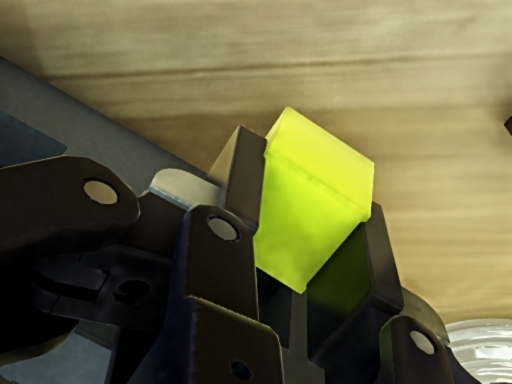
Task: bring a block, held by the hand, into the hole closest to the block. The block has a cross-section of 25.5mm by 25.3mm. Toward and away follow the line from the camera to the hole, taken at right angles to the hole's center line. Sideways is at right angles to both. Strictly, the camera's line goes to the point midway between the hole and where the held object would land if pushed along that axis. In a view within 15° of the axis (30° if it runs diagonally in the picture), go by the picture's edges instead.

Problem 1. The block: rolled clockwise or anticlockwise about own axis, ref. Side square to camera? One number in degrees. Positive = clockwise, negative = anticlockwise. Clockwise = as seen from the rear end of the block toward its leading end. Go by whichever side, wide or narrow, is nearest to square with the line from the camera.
-10

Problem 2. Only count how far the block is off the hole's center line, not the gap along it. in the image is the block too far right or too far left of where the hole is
too far left

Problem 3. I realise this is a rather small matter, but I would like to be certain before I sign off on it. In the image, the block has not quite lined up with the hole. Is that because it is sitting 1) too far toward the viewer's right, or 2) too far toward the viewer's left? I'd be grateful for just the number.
2

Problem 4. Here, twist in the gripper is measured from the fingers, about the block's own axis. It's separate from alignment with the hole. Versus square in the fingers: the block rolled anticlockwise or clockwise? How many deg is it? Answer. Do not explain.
7 deg clockwise

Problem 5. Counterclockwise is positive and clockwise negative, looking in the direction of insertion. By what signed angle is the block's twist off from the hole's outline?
-6°

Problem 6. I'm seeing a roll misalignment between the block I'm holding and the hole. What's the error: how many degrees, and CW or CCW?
6° CW

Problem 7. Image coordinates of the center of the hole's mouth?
(241, 280)

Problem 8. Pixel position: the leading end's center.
(264, 235)

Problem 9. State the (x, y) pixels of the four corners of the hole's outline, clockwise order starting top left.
(200, 219), (293, 271), (288, 349), (177, 292)

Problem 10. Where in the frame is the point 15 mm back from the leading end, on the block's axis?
(298, 192)

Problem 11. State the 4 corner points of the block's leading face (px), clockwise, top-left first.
(233, 183), (314, 235), (301, 295), (206, 236)

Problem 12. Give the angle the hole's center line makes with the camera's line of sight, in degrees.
54

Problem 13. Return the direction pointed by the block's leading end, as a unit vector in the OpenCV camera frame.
[-0.51, 0.70, 0.51]

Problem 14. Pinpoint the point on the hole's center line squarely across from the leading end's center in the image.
(272, 241)

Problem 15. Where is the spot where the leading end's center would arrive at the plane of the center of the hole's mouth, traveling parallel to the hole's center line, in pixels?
(234, 275)
